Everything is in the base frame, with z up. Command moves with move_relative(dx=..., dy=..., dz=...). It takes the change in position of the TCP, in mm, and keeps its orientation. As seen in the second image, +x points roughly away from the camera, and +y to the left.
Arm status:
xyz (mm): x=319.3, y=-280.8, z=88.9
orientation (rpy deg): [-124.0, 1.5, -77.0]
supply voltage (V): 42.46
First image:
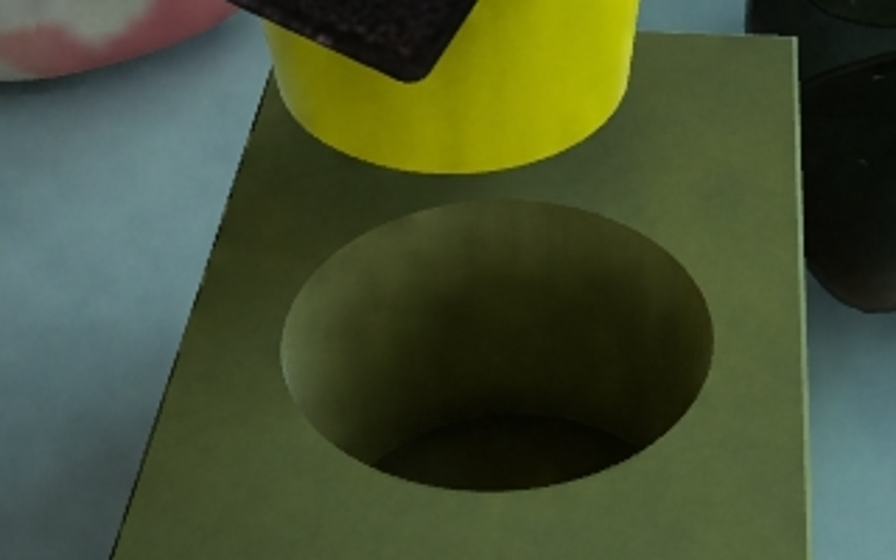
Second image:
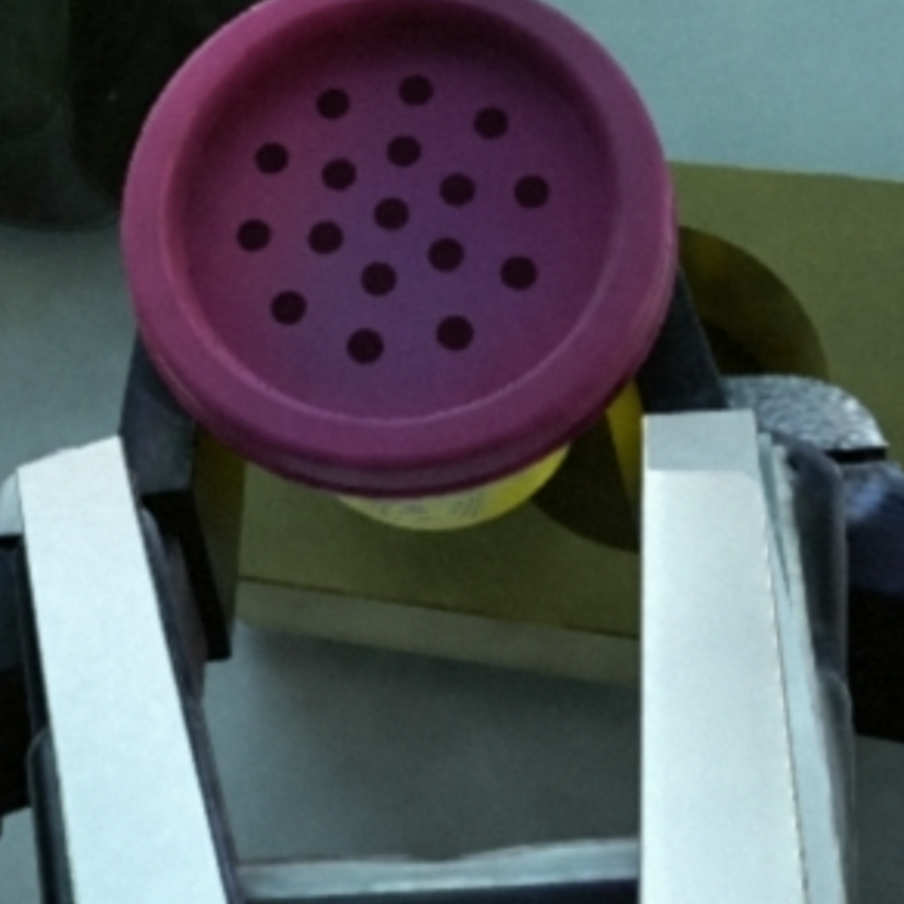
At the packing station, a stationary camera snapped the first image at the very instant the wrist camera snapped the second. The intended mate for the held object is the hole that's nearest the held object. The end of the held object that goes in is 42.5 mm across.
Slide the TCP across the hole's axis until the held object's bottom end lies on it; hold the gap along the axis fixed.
move_relative(dx=6.7, dy=-26.2, dz=0.0)
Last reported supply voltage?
42.46 V
